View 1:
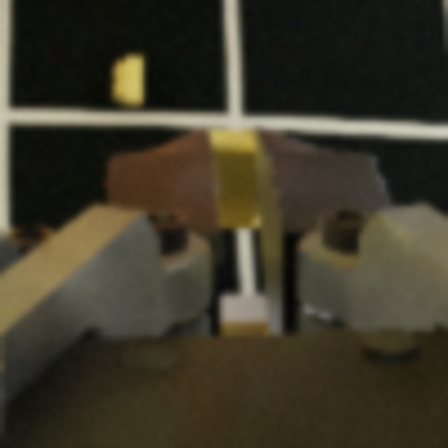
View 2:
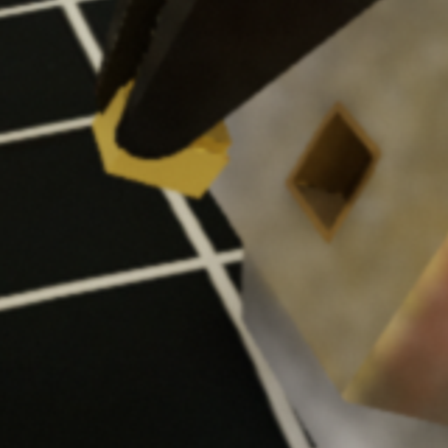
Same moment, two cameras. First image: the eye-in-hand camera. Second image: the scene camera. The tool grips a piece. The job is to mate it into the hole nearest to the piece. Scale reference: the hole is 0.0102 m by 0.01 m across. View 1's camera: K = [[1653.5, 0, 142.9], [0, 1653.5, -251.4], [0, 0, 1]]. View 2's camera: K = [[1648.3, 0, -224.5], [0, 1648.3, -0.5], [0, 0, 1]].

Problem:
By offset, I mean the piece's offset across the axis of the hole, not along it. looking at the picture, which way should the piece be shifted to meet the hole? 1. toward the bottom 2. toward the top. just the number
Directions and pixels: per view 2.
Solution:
2

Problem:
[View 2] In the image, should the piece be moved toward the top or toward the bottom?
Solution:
Top

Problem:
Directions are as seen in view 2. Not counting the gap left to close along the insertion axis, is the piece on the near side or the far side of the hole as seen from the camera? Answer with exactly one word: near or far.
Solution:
near

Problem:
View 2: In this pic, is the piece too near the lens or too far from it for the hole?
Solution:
Too near

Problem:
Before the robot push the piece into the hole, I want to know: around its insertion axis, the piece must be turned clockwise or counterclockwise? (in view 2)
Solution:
Counterclockwise
